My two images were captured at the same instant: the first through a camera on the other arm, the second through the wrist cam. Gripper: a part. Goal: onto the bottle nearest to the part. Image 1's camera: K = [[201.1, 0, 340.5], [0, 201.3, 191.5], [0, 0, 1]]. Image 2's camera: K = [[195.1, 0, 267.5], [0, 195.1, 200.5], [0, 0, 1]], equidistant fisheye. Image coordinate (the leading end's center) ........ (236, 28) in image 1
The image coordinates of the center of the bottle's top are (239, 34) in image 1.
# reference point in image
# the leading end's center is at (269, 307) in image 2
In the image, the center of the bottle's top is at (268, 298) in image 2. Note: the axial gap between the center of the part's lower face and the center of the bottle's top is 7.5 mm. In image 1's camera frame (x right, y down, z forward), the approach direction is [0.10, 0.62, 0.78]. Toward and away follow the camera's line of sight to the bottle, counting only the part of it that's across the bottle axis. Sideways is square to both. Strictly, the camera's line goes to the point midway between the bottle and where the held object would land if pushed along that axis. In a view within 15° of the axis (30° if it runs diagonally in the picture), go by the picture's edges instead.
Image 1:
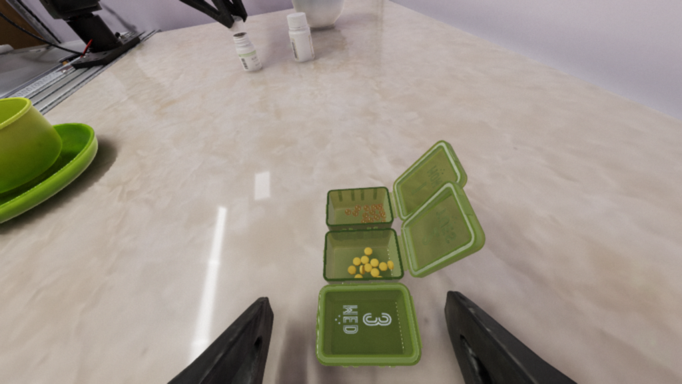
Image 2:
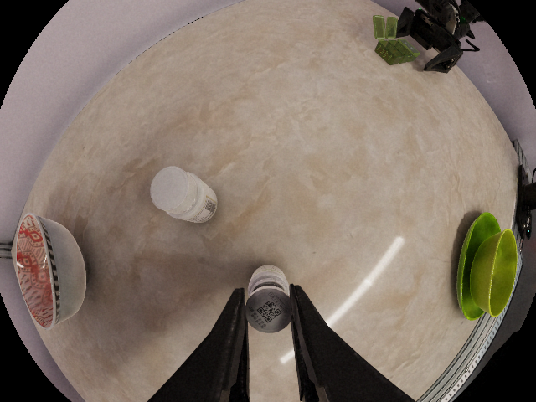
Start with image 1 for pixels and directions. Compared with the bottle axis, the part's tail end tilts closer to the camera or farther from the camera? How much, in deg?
8° closer
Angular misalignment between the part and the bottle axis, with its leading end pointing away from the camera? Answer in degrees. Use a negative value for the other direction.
+8
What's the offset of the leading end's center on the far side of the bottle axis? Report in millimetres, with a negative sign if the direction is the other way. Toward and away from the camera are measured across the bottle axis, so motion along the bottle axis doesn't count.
+2.4
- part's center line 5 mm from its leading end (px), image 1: (234, 24)
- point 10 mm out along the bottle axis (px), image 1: (236, 26)
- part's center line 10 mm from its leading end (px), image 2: (269, 310)
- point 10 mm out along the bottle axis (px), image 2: (269, 304)
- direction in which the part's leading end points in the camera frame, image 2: [0.00, 0.36, 0.93]
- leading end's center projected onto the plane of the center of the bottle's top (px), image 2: (269, 303)
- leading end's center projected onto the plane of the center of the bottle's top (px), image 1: (238, 34)
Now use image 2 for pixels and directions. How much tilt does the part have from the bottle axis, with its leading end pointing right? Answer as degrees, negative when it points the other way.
0
